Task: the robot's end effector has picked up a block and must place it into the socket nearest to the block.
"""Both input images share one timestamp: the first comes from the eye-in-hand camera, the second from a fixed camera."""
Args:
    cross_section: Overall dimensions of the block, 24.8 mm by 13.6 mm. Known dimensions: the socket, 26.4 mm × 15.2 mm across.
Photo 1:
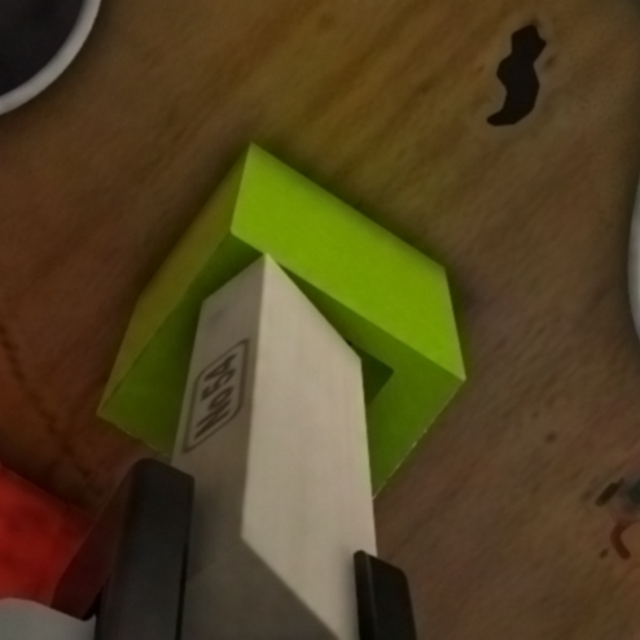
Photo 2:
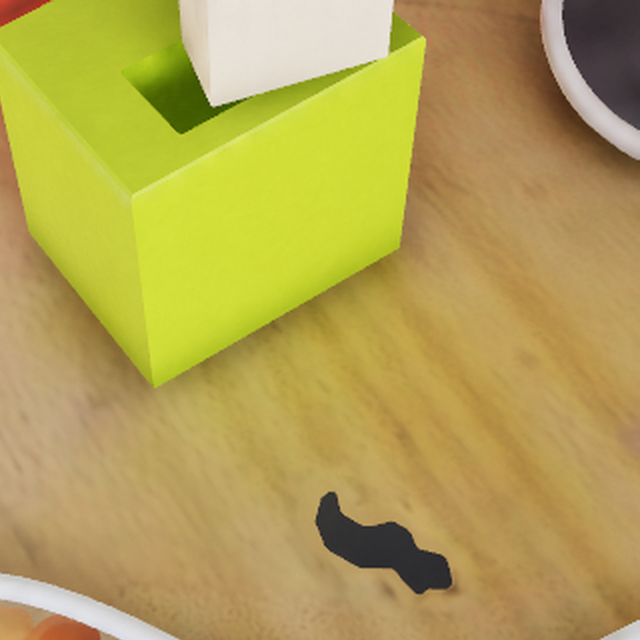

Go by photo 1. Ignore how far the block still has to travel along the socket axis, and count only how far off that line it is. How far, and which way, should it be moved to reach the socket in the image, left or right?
4.0 mm right

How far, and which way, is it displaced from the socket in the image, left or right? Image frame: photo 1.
4.0 mm left

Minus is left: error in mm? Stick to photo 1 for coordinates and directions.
-4.0 mm

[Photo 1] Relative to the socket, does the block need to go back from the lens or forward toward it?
Back from the lens, 6.1 mm.

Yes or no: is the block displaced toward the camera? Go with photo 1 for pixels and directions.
Yes

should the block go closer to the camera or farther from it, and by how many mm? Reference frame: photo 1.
farther from the camera, 6.1 mm

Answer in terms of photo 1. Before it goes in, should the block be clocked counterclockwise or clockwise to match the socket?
counterclockwise
